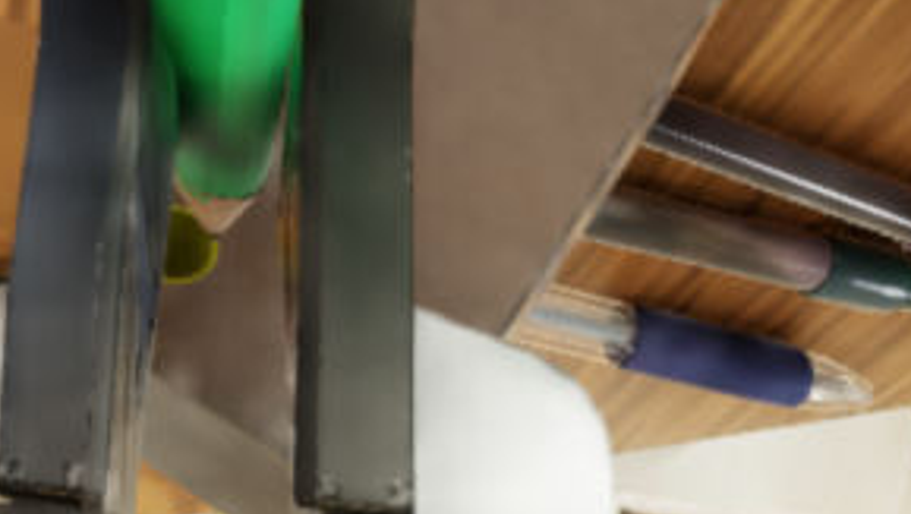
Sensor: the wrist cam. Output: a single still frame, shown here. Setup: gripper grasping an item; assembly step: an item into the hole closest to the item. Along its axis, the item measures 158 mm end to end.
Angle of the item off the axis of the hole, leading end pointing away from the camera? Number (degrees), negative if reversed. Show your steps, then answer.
Leading end at [213, 237]
30 mm back along its center line: [221, 124]
If it were straight, that would be at [232, 58]
The difference has a component of 63.0 px towards the camera
At about 11.22 px/mm, that's 63.0 / 11.22 = 5.6 mm
Its rear end leans asin(5.6 / 30) = 11° that way, so its leading end points away from the camera
Answer: 11
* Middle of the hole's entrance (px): [172, 243]
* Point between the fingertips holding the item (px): [234, 3]
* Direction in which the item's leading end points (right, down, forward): [-0.04, 0.34, 0.94]
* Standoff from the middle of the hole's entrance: 2.1 mm
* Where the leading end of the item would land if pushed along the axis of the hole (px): [212, 247]
